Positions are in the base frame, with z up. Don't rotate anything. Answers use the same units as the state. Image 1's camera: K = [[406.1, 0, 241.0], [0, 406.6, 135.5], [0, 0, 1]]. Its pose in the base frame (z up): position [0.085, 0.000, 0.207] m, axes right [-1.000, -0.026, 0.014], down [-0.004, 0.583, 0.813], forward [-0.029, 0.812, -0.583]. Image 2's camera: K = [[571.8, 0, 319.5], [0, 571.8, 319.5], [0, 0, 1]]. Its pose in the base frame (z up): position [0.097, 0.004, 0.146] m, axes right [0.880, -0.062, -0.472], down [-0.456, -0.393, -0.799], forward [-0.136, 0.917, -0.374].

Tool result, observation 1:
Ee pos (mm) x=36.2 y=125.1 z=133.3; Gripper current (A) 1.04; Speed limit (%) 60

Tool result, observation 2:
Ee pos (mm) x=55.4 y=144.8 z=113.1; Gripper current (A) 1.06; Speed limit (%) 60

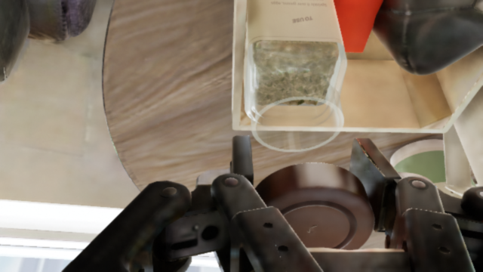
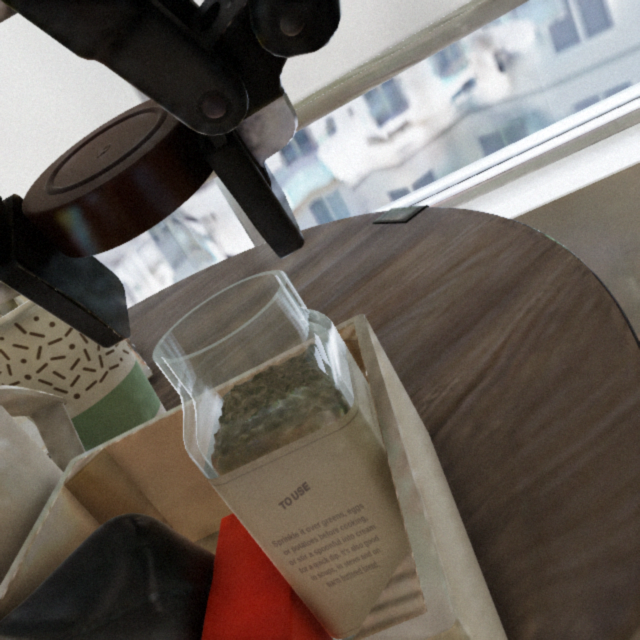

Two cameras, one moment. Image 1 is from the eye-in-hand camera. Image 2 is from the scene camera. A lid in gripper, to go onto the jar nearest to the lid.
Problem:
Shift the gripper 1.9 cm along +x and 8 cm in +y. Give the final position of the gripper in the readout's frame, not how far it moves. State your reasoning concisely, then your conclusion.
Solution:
Now at x=55.4 y=144.8 z=113.1
Move by x=19.0 y=80.0 z=0.0
x: 55.4 + 19.0 = 74.4
y: 144.8 + 80.0 = 224.8
z: 113.1 + 0.0 = 113.1
Answer: x=74.4 y=224.8 z=113.1
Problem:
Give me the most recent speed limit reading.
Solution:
60%
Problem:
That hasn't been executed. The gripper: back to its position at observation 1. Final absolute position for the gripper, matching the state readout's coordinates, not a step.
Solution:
x=36.2 y=125.1 z=133.3
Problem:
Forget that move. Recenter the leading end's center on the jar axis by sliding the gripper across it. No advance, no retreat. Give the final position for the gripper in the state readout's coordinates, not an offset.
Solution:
x=56.6 y=139.9 z=113.1
